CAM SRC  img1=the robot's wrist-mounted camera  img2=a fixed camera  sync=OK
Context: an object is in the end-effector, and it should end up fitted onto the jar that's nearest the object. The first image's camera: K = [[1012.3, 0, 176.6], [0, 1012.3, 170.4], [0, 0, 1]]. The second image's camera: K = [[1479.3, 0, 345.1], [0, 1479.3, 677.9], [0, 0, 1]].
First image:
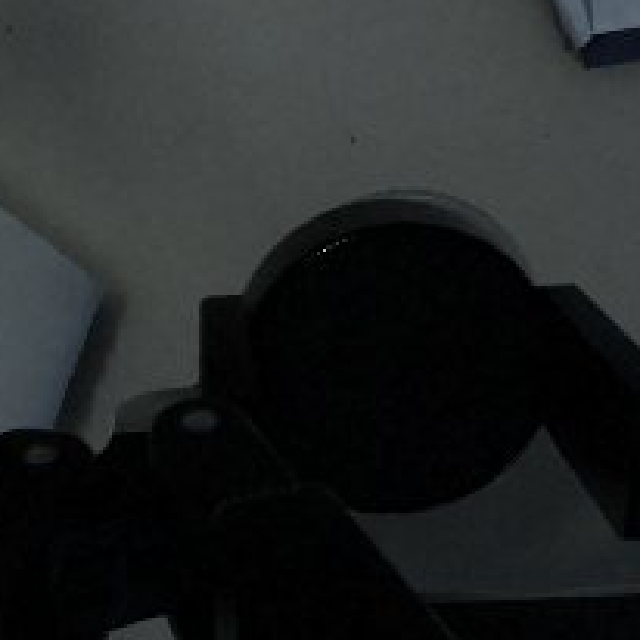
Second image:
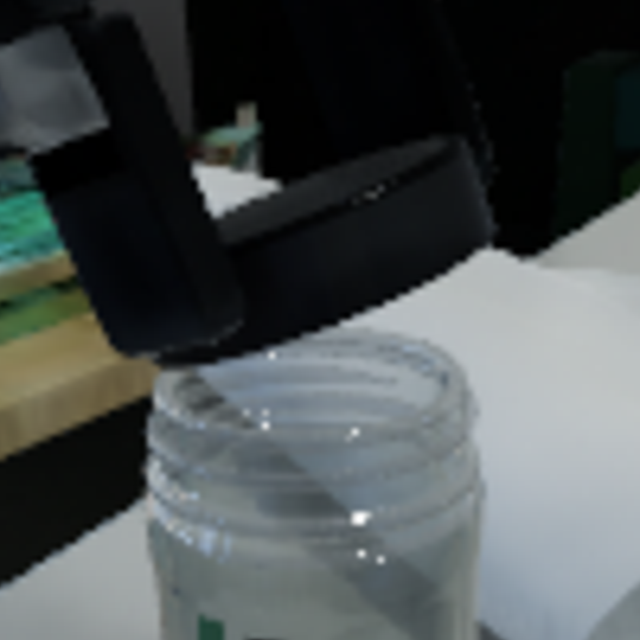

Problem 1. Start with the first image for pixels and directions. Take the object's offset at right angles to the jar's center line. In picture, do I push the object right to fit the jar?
Yes
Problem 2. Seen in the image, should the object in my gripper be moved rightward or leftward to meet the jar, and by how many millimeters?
Rightward, 6.3 mm
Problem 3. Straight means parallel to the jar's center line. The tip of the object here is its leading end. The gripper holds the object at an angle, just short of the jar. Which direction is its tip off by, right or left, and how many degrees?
Left, 7 degrees
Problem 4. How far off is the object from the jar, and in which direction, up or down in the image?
3.2 mm down
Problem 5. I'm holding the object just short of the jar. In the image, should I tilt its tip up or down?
Down
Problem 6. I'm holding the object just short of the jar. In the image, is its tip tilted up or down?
Up
